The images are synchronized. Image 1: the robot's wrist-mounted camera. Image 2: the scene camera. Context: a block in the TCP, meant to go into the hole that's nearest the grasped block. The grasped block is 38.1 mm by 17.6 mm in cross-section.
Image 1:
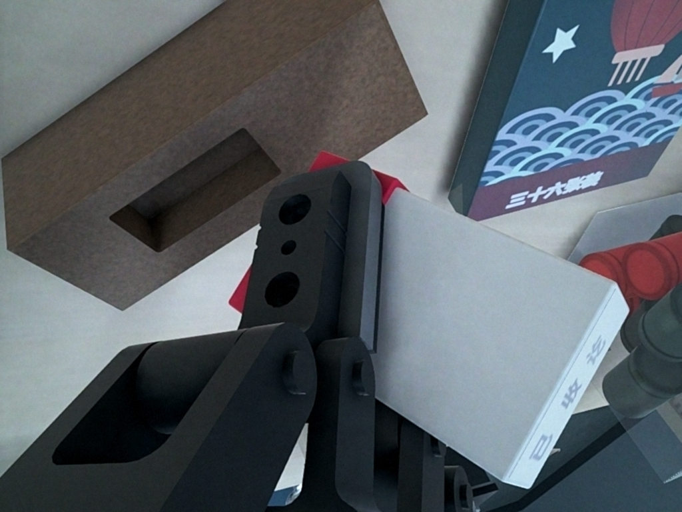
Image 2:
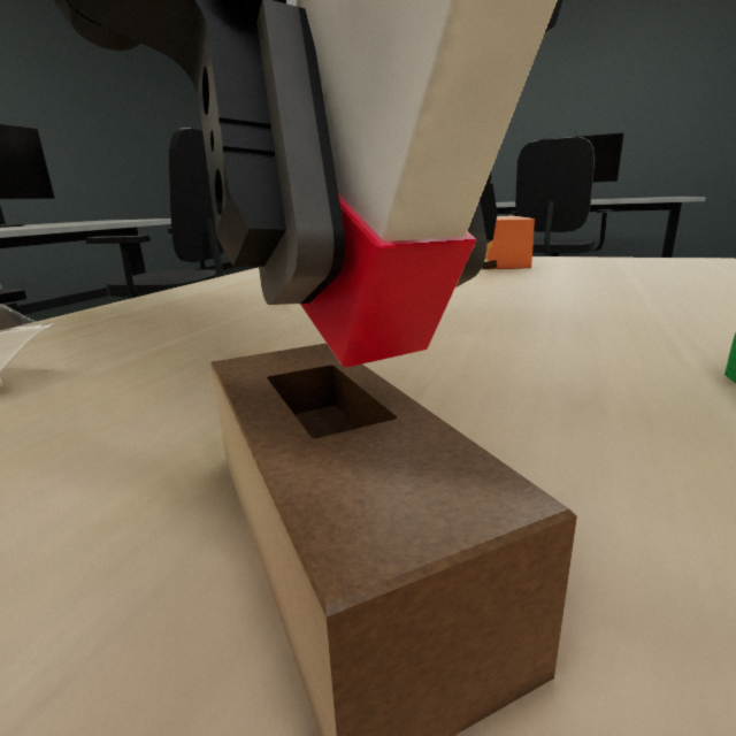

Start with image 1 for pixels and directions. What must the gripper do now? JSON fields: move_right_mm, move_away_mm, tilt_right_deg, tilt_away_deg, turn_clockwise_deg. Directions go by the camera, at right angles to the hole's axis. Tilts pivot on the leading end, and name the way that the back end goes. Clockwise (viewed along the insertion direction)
{"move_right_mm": -17.5, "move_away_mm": 3.4, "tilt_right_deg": -25, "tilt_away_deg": 14, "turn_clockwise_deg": 8}
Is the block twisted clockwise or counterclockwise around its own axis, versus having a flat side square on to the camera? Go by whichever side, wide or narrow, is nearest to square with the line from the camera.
Clockwise
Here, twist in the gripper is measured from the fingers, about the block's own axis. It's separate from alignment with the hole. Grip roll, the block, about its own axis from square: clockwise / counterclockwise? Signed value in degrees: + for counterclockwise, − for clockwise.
9
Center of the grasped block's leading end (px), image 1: (298, 241)
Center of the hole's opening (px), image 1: (198, 194)
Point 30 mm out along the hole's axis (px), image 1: (229, 285)
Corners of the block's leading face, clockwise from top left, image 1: (321, 148), (362, 187), (277, 327), (225, 303)
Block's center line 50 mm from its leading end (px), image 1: (487, 344)
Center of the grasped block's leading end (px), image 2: (336, 291)
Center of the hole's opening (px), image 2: (324, 395)
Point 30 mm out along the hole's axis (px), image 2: (315, 270)
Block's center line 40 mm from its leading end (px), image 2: (398, 42)
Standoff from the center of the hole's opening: 28.3 mm
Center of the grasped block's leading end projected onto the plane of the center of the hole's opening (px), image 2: (344, 426)
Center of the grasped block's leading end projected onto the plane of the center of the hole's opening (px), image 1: (260, 160)
